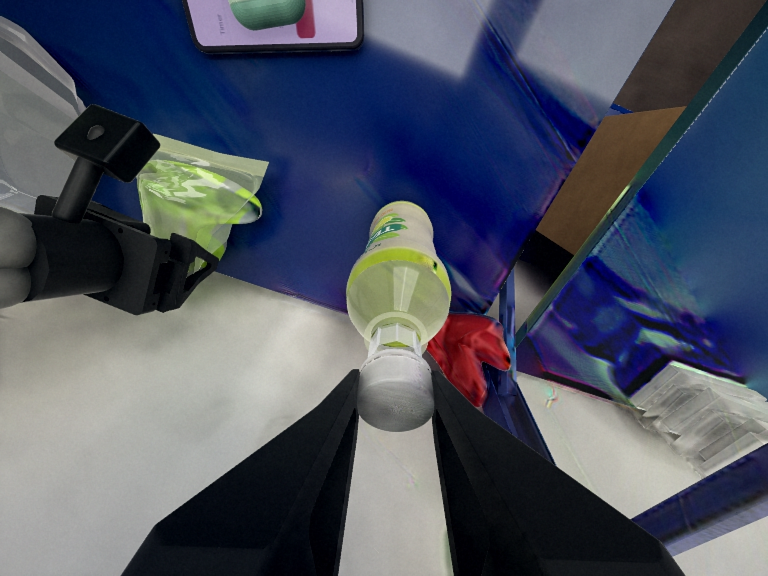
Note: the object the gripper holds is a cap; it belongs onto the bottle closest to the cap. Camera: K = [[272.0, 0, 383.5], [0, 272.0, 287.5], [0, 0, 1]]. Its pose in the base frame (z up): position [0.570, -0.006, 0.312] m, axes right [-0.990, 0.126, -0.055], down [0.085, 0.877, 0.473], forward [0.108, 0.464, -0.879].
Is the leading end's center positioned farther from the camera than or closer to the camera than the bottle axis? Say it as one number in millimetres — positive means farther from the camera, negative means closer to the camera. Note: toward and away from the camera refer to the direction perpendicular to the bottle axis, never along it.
2

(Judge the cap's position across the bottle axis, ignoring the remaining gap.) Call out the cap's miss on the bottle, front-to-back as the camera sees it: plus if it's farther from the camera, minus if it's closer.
+2 mm

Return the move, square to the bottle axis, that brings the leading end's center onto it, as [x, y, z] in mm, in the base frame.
[0.1, -1.9, 0.0]

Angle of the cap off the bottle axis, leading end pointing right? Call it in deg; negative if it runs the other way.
-1

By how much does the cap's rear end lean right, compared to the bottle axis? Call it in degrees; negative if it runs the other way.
1

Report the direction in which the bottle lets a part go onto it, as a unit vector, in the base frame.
[0.00, 0.00, -1.00]

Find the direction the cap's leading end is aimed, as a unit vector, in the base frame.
[0.01, -0.01, -1.00]

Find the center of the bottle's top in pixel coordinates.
[395, 359]

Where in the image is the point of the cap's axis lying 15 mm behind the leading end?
[395, 406]

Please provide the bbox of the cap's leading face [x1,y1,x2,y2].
[359, 348, 431, 400]

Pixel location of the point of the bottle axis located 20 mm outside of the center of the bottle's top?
[394, 396]

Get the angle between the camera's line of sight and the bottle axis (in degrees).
43 degrees

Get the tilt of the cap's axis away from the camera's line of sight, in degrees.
47 degrees

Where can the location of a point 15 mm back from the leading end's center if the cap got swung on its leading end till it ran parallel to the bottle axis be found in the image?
[394, 406]

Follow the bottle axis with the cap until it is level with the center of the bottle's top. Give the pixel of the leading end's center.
[395, 363]
